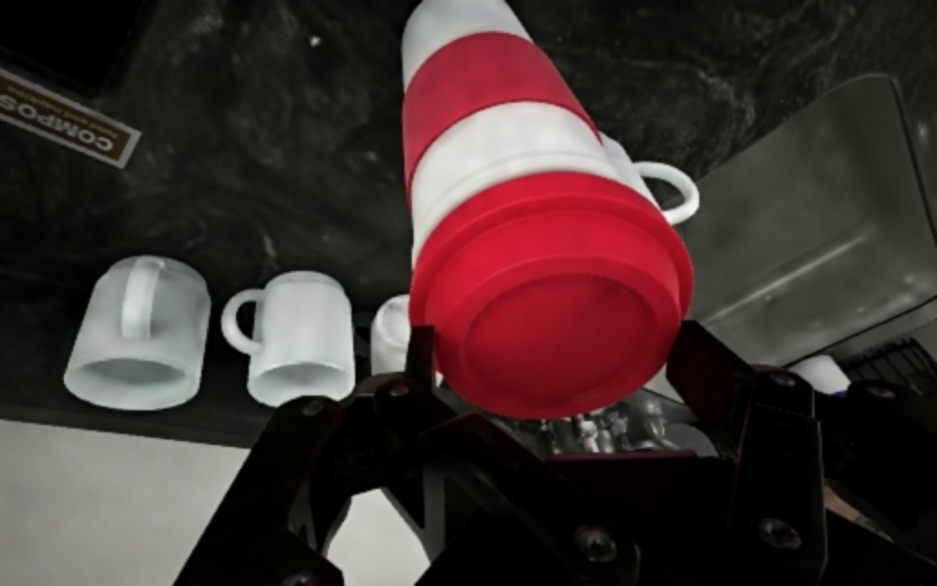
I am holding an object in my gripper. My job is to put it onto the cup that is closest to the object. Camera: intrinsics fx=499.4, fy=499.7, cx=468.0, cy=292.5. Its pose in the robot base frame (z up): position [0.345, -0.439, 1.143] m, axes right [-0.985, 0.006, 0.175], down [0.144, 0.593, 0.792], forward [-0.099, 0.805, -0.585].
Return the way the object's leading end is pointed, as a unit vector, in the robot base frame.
[-0.13, 0.21, -0.97]

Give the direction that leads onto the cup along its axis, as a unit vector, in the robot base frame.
[0.00, 0.00, -1.00]

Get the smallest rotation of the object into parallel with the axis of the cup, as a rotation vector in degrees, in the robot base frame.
[-12, -7, 0]

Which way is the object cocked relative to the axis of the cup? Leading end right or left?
Right

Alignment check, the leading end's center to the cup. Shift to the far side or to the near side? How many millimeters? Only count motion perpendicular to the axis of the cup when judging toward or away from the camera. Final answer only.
2 mm to the far side

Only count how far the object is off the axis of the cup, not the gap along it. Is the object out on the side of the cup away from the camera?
No

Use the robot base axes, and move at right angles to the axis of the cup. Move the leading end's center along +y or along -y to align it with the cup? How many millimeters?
2 mm +y

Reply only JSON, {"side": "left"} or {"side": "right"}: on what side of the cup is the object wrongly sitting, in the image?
{"side": "right"}

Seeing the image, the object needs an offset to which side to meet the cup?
The left

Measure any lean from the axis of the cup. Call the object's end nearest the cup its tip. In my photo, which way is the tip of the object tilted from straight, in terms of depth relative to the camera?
Away from the camera

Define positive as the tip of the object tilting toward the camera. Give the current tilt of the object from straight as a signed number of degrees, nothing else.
-14

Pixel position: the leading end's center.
(543, 289)

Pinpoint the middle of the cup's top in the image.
(530, 260)

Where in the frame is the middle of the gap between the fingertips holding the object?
(548, 336)

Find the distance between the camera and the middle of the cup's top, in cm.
19.3 cm

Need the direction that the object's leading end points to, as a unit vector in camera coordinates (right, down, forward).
[-0.04, -0.66, 0.75]

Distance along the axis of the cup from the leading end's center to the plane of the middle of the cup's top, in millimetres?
16 mm

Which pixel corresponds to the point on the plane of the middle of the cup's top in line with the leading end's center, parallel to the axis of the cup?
(532, 256)

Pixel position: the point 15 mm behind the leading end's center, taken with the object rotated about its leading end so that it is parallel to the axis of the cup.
(554, 324)
